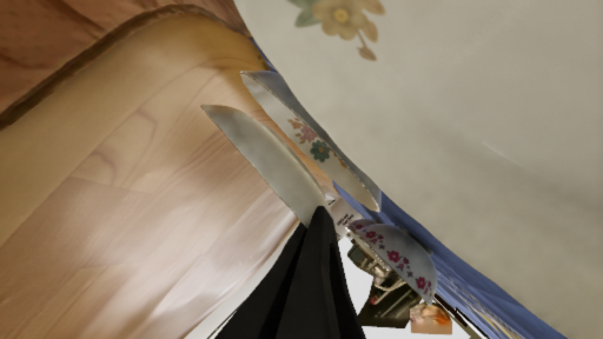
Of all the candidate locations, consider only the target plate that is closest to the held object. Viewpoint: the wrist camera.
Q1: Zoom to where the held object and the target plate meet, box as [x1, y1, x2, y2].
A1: [200, 50, 420, 270]
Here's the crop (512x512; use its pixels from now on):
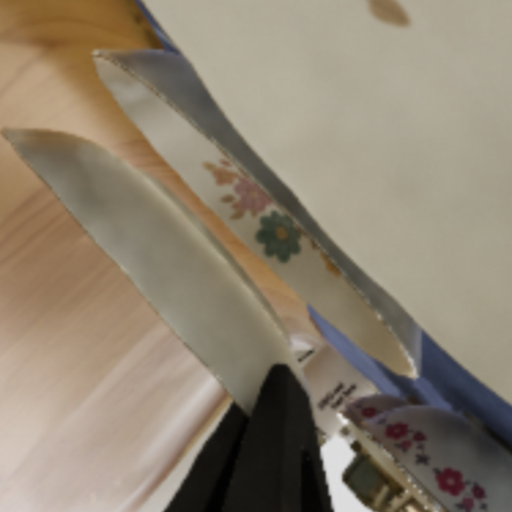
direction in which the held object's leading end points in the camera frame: [0.75, -0.65, 0.14]
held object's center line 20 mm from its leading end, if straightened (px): (160, 314)
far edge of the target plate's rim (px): (239, 236)
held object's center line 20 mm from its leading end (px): (156, 310)

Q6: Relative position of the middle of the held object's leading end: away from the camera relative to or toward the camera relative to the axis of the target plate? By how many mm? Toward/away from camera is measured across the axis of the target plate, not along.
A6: Can't tell exactly from this view: probably between 12.0 mm toward and 16.0 mm away. A closer look or another angle would help.
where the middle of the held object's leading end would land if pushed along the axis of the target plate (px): (249, 224)

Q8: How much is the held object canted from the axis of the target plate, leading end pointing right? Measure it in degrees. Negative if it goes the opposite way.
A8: +4
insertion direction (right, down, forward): [0.70, -0.71, 0.02]
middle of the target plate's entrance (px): (250, 225)
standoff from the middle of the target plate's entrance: 14.0 mm

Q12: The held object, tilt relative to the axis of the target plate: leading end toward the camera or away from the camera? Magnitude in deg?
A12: away, 7°

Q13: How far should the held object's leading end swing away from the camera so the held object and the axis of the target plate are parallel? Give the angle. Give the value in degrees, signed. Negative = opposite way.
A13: -7
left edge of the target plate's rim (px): (103, 77)
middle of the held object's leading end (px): (212, 261)
